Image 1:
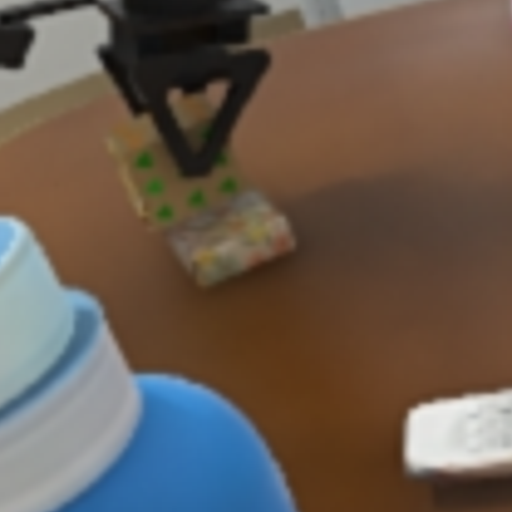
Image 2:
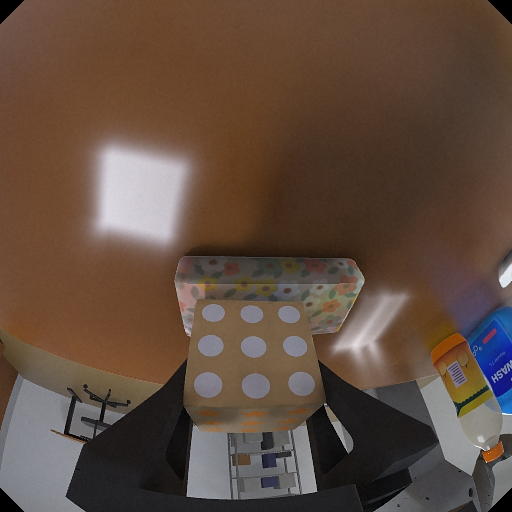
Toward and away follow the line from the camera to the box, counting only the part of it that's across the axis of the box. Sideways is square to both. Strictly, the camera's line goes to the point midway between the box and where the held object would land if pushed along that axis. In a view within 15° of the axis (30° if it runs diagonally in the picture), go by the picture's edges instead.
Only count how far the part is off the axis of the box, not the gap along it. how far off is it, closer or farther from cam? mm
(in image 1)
farther, 13 mm

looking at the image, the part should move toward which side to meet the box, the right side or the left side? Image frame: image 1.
the right side

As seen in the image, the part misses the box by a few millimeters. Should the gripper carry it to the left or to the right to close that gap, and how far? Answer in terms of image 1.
To the right, 10 mm

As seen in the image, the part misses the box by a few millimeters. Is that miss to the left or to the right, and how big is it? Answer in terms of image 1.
To the left, 10 mm

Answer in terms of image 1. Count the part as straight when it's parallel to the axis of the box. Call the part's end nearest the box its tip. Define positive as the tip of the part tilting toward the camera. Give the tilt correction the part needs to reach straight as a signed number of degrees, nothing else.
-2
